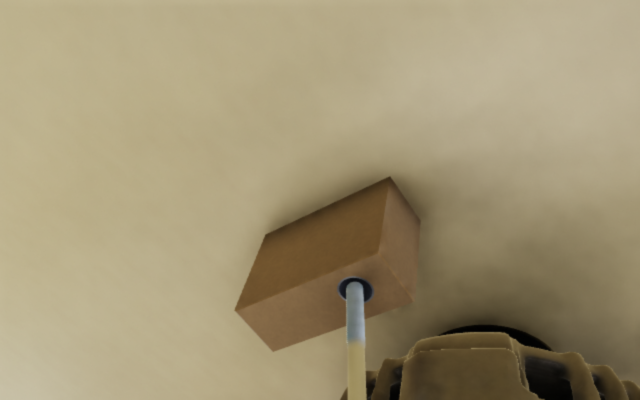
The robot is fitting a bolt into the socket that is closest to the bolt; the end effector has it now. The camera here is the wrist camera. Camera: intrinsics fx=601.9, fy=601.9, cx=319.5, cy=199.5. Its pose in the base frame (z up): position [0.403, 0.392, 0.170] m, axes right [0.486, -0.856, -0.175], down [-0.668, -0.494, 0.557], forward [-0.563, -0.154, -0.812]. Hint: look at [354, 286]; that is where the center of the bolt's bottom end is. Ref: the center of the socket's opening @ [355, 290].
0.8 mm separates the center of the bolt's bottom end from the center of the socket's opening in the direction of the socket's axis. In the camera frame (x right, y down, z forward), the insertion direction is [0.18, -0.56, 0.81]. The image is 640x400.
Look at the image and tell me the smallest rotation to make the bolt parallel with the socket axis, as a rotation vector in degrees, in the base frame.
[-5, -8, 0]
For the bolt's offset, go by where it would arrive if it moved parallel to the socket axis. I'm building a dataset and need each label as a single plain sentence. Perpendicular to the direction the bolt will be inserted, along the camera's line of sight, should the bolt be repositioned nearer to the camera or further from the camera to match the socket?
It should be repositioned further from the camera.
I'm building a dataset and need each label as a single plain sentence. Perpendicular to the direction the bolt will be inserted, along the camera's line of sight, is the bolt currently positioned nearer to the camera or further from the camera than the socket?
It is positioned nearer to the camera.
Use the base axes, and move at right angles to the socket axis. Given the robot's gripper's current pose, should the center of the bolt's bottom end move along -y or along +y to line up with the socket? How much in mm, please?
-y, 1 mm
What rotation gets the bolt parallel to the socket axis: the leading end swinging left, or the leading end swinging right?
right
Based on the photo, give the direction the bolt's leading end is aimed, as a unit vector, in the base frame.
[-0.14, 0.08, -0.99]
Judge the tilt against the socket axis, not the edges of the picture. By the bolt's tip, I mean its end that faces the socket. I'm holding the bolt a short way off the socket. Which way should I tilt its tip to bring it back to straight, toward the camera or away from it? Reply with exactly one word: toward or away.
toward
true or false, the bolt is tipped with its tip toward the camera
false
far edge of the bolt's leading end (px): [353, 293]
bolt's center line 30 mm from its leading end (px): [356, 362]
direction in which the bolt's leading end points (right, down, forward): [0.04, -0.49, 0.87]
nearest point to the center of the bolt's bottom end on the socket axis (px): [355, 292]
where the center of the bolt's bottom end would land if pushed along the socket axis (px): [355, 285]
